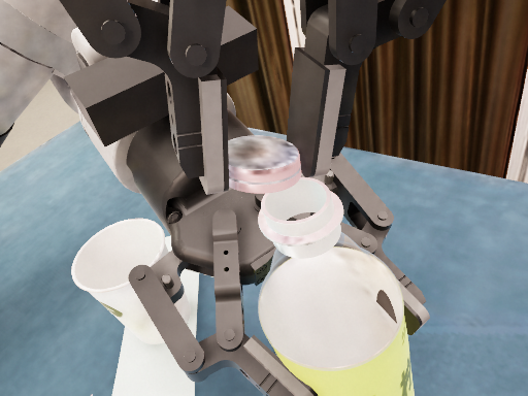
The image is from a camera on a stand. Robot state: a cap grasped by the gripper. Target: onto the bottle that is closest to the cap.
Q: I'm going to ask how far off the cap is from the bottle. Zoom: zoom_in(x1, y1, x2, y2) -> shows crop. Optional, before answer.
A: zoom_in(150, 70, 390, 310)
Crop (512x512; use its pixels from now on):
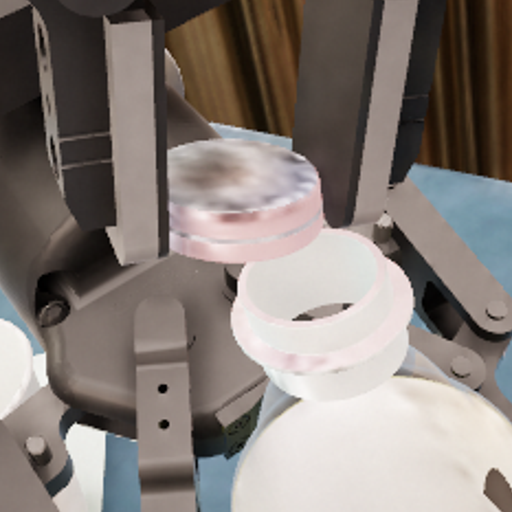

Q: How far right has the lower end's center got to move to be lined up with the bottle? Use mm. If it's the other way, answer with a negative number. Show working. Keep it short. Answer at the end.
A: Lower end at (234, 218), bottle at (310, 274)
Gap along the axis ≈ 12.1 mm
Pushed straight on, it lands at (250, 274)
Its miss has a component of 58.7 px left
Scale that way ≈ 6.01 px/mm
Offset = 58.7 / 6.01 = 9.8 mm
Answer: 9.8

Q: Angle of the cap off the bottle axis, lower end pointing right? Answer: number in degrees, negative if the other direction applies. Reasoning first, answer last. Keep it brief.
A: Lower end at (234, 218)
10 mm back along its center line: (235, 161)
If it were straight, that would be at (220, 167)
The difference has a component of 16.0 px right
At about 6.51 px/mm, that's 16.0 / 6.51 = 2.5 mm
Its back end leans asin(2.5 / 10) = 14° that way, so its lower end points left
Answer: -14

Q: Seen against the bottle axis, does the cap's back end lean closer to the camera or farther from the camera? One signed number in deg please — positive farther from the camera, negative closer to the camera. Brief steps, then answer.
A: If it were straight, the cap would be seen about 54° from end-on
It's seen about 62° from end-on
Its back end leans 62 - 54 = 8° farther from the camera, so its lower end points closer to the camera
Answer: 8

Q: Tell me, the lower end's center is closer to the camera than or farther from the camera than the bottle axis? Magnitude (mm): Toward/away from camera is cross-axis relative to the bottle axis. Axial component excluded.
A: Farther, 3.6 mm

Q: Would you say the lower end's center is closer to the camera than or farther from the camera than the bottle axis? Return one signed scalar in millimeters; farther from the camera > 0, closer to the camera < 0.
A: 3.6

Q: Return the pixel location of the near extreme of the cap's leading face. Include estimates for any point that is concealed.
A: (246, 263)

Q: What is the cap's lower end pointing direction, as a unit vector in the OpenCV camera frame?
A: [-0.02, 0.85, 0.52]

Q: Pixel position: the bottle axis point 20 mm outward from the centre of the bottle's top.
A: (288, 175)
